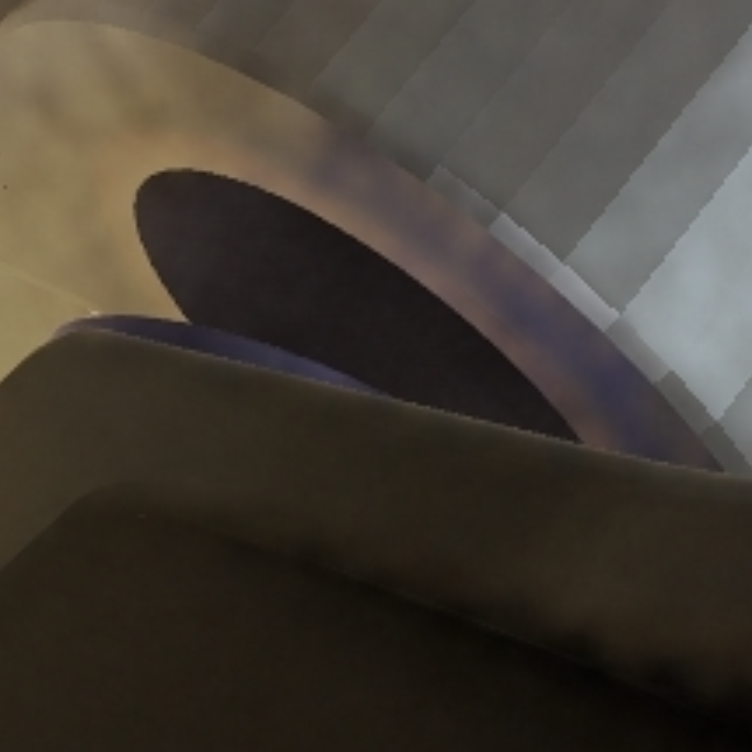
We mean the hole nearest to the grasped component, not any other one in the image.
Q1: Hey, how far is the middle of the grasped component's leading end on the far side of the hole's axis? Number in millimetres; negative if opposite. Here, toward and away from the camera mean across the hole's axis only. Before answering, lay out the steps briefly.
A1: Leading end at (300, 454), hole at (375, 383)
Gap along the axis ≈ 4.4 mm
Pushed straight in, it lands at (381, 354)
Its miss has a component of 26.3 px nearer to the camera
Scale that way ≈ 9.67 px/mm
Offset = 26.3 / 9.67 = 2.7 mm
Final answer: -2.7

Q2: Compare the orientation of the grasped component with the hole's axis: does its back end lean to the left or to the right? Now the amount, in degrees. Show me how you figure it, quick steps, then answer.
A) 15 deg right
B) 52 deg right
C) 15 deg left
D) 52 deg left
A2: Leading end at (300, 454)
10 mm back along its center line: (180, 736)
If it were straight, that would be at (107, 694)
The difference has a component of 83.0 px to the right
At about 32.08 px/mm, that's 83.0 / 32.08 = 2.6 mm
Its back end leans asin(2.6 / 10) = 15° that way, so its leading end points to the left
Final answer: A
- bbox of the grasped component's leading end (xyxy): [45, 313, 563, 583]
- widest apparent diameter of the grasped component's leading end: 559 px
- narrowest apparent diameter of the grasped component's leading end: 173 px
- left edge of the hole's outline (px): (136, 191)
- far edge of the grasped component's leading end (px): (252, 519)
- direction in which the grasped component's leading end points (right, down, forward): [0.37, -0.86, 0.35]
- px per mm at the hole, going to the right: 29.7
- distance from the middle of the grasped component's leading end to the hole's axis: 2.8 mm
